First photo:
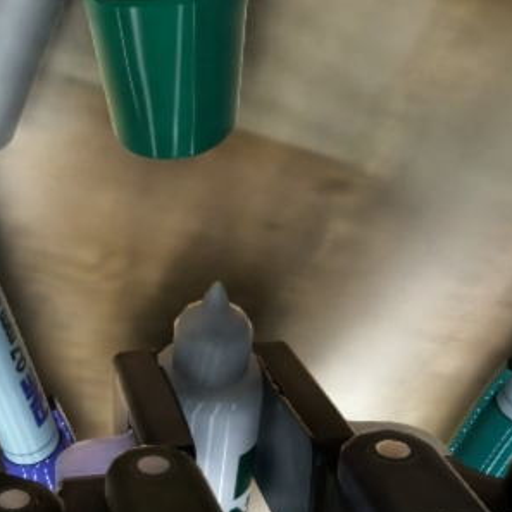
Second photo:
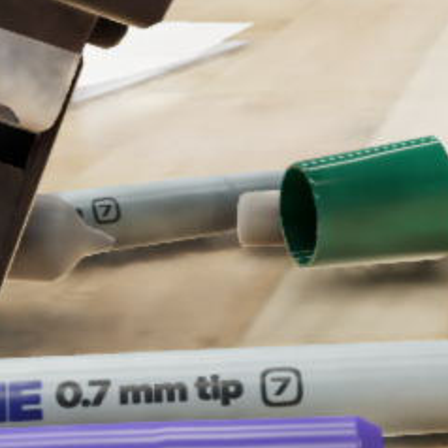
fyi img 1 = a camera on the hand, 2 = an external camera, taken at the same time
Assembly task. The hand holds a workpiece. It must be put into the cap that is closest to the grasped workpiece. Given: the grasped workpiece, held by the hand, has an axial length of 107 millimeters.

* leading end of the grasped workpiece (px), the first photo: (217, 283)
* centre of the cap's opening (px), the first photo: (174, 124)
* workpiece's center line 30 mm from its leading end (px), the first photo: (200, 435)
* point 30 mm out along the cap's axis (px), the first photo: (185, 292)
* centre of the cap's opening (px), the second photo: (298, 215)
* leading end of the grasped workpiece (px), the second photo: (114, 243)
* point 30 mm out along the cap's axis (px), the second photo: (97, 238)
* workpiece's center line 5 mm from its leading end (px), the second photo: (77, 239)
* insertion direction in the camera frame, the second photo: [0.90, -0.06, 0.43]
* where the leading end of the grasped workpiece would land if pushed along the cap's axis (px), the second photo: (311, 220)
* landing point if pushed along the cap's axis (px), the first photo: (212, 117)
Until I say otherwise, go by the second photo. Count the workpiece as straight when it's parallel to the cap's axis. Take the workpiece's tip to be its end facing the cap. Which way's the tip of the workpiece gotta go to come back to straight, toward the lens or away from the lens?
Away
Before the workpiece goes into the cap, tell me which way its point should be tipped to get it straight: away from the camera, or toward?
Away
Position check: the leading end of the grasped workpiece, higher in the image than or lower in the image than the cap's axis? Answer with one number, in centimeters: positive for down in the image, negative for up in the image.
+0.09
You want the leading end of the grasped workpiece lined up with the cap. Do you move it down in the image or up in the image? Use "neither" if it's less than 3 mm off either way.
neither
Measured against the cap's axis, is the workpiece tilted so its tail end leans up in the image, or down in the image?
up
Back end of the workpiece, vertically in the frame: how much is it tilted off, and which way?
11°, up
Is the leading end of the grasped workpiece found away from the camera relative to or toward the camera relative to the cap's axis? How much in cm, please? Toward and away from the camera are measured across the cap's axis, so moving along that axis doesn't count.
toward, 0.47 cm
